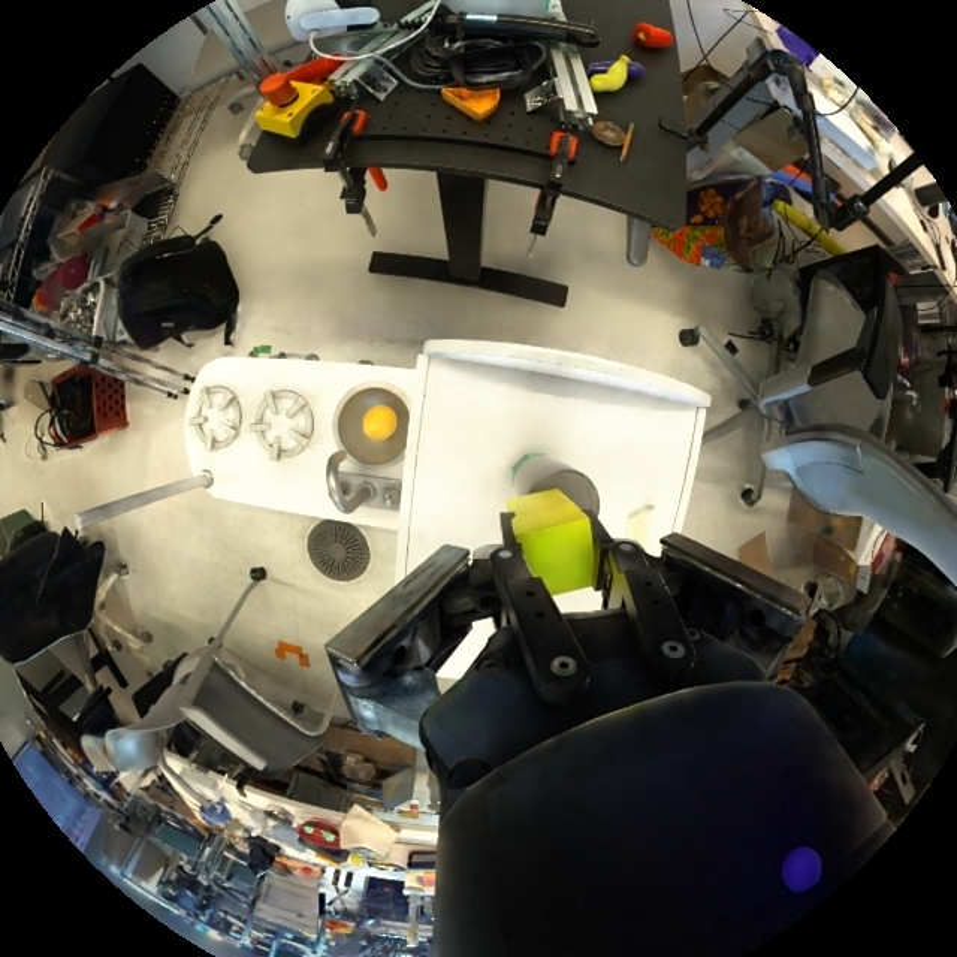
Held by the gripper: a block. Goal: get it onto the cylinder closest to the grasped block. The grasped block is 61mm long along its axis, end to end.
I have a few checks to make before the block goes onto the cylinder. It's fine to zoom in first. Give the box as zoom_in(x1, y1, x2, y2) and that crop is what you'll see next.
zoom_in(400, 410, 620, 630)
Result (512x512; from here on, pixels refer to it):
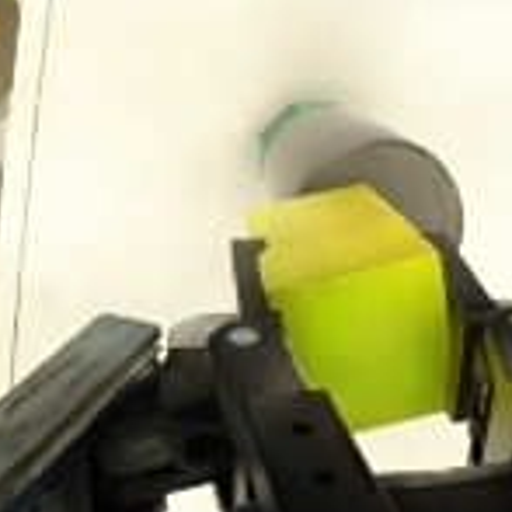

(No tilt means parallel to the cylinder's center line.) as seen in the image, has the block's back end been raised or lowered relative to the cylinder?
it's been raised.

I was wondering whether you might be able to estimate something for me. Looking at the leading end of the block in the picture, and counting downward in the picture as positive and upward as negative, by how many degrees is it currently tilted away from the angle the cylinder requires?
+2°

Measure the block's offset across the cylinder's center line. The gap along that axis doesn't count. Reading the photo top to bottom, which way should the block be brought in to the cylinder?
Toward the top

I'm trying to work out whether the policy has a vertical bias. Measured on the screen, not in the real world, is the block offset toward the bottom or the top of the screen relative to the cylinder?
Bottom

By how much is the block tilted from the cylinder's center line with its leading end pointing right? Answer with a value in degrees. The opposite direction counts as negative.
+1

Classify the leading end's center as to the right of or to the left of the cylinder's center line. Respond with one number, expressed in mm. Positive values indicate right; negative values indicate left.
-16.1

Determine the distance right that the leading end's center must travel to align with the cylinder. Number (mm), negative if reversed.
+16.1

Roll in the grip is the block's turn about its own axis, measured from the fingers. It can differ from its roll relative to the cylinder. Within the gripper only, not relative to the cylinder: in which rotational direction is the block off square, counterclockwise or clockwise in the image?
Counterclockwise
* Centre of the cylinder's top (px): [380, 231]
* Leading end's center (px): [315, 256]
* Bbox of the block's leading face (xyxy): [241, 182, 386, 328]
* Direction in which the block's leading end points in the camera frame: [0.00, -0.16, 0.99]
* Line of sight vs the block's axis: 18°
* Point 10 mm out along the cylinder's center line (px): [390, 243]
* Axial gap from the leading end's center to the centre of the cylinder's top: 3.5 mm
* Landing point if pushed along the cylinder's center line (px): [313, 252]
